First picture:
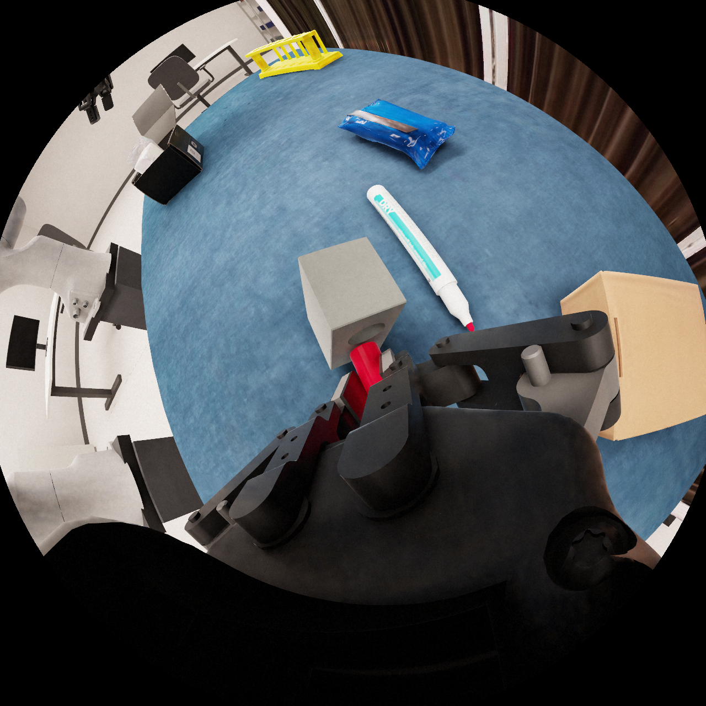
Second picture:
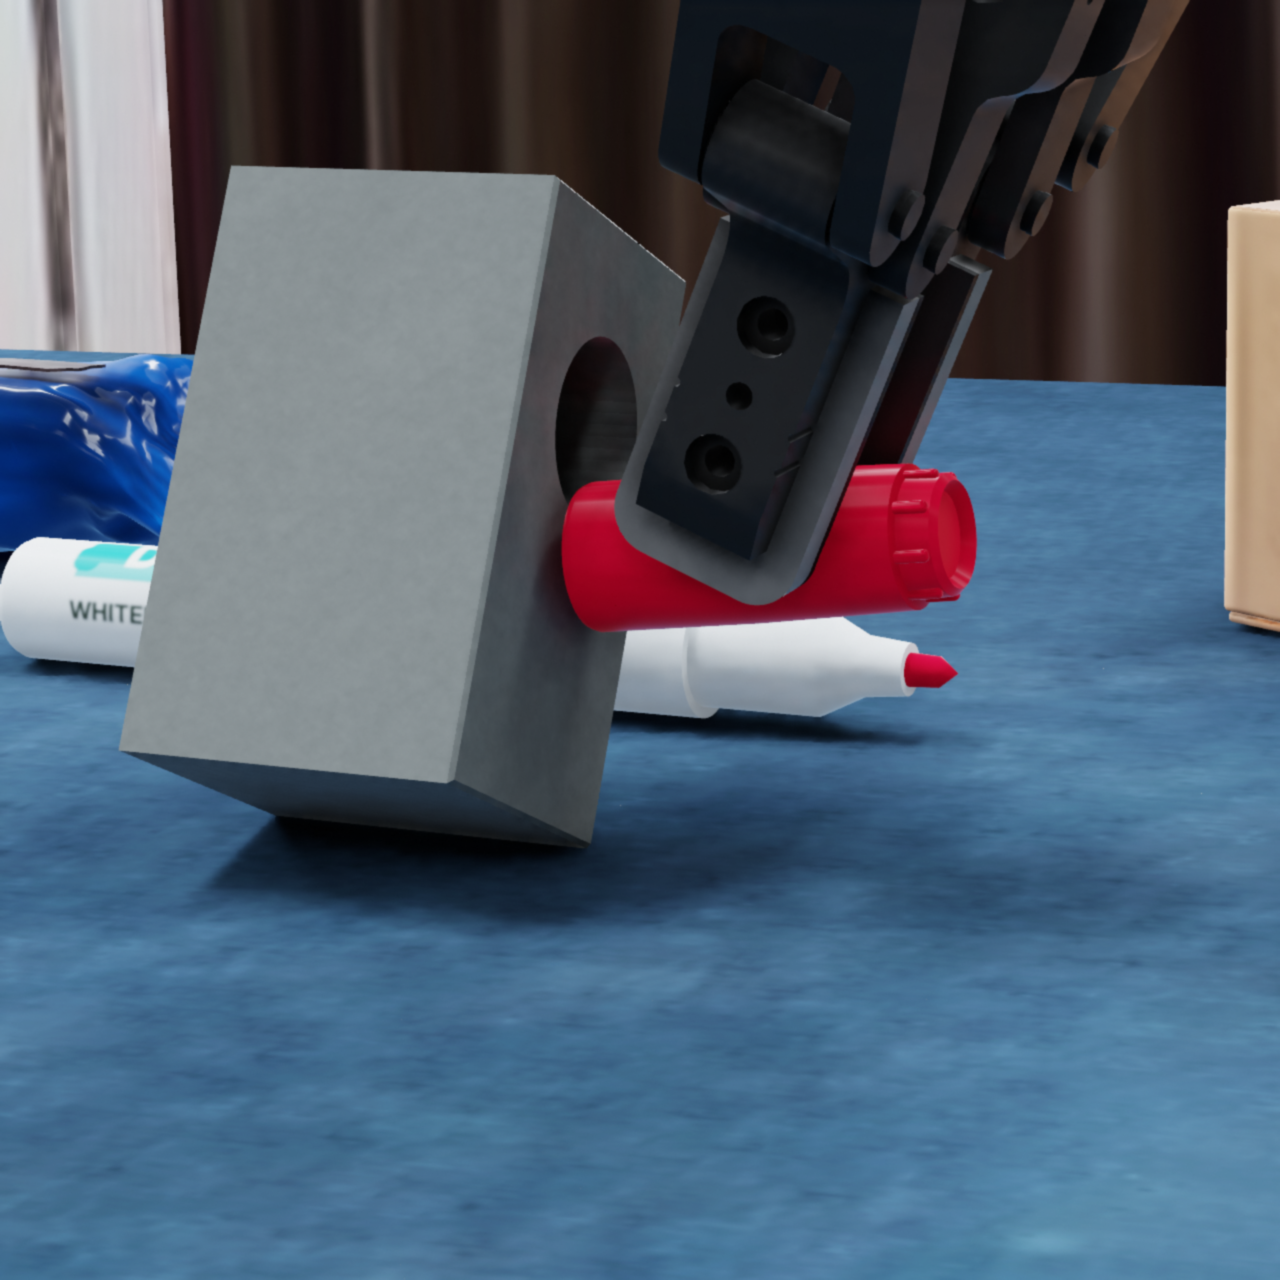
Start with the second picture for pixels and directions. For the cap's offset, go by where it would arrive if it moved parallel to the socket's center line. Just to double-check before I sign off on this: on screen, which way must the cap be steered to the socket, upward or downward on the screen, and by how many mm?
Upward, 14.4 mm

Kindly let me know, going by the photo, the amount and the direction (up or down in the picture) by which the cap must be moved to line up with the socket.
Up, 14.4 mm

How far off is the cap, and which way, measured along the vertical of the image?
14.4 mm toward the bottom

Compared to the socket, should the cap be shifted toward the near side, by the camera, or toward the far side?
Toward the far side, 5.1 mm.

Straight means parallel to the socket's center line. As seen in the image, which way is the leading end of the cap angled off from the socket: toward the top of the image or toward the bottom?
bottom

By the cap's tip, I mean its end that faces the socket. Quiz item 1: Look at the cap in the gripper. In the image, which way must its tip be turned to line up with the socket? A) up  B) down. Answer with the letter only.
A

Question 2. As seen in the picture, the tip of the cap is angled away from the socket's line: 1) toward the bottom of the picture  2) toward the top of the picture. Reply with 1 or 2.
1
